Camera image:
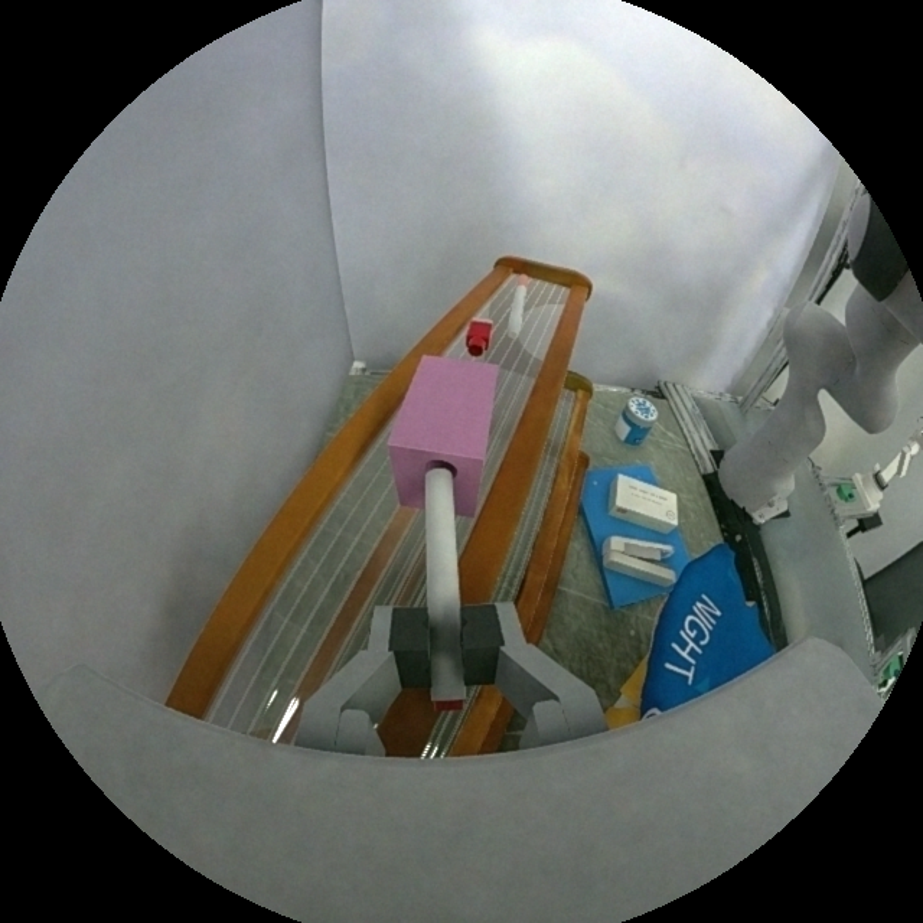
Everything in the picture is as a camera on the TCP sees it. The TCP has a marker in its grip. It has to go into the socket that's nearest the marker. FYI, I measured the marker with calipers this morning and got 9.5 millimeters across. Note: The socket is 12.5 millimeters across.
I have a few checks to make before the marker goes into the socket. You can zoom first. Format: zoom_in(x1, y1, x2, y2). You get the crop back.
zoom_in(350, 440, 500, 590)
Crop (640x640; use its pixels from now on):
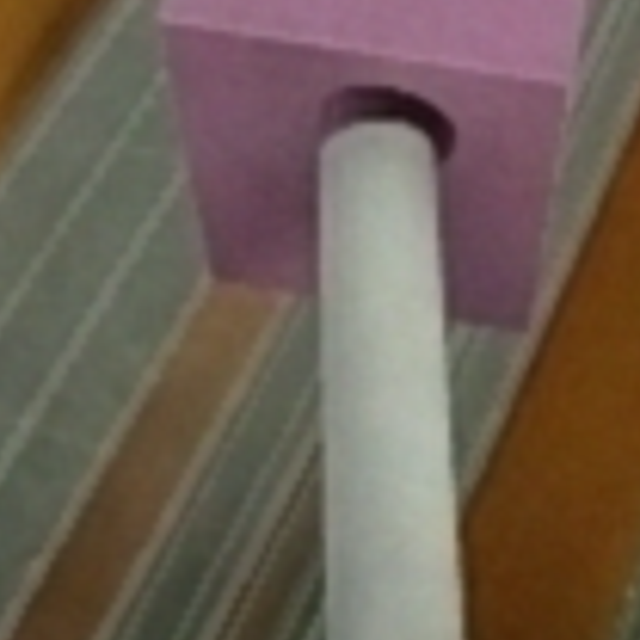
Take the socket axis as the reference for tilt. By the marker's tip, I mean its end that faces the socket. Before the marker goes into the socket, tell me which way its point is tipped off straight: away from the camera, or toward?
Away
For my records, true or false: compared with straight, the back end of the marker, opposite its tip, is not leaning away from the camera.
True
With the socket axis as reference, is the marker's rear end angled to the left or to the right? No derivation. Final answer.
right
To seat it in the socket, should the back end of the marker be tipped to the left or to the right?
left
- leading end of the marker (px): [377, 156]
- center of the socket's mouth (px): [386, 129]
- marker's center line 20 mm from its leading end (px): [383, 363]
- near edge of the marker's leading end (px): [384, 122]
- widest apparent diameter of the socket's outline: 145 px
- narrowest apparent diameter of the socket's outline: 82 px
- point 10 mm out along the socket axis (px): [363, 225]
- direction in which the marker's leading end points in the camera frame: [-0.06, -0.78, 0.62]
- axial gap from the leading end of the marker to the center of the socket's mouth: 2.9 mm
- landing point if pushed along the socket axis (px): [383, 129]
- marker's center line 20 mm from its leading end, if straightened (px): [327, 362]
